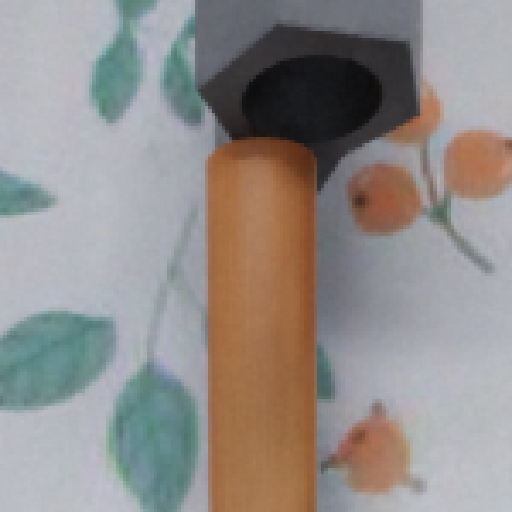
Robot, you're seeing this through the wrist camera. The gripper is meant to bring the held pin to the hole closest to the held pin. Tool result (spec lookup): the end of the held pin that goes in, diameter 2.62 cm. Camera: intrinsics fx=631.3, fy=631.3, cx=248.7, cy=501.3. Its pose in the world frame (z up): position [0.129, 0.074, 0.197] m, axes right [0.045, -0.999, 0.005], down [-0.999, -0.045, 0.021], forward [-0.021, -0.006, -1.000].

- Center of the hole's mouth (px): (311, 103)
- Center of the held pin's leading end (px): (260, 161)
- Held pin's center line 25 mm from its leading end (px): (261, 275)
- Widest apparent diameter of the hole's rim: 142 px
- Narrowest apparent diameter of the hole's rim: 87 px
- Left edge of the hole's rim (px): (240, 105)
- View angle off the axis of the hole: 59°
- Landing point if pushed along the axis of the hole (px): (261, 153)
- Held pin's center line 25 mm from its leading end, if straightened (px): (260, 272)

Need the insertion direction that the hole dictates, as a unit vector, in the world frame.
[1.00, 0.04, 0.00]

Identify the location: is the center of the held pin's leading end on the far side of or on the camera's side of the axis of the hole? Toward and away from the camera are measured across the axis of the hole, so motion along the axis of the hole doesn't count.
Far side

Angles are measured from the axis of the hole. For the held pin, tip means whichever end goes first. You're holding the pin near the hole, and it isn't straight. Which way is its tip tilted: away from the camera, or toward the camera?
toward

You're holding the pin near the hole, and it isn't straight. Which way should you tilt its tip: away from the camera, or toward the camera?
away

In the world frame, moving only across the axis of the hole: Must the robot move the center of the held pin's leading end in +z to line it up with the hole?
Yes

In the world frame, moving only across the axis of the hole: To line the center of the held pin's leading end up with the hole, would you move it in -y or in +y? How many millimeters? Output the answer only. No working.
9 mm -y

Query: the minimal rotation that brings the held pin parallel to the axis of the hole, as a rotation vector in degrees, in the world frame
[0, 5, -1]
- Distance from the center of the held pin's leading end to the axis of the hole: 21 mm
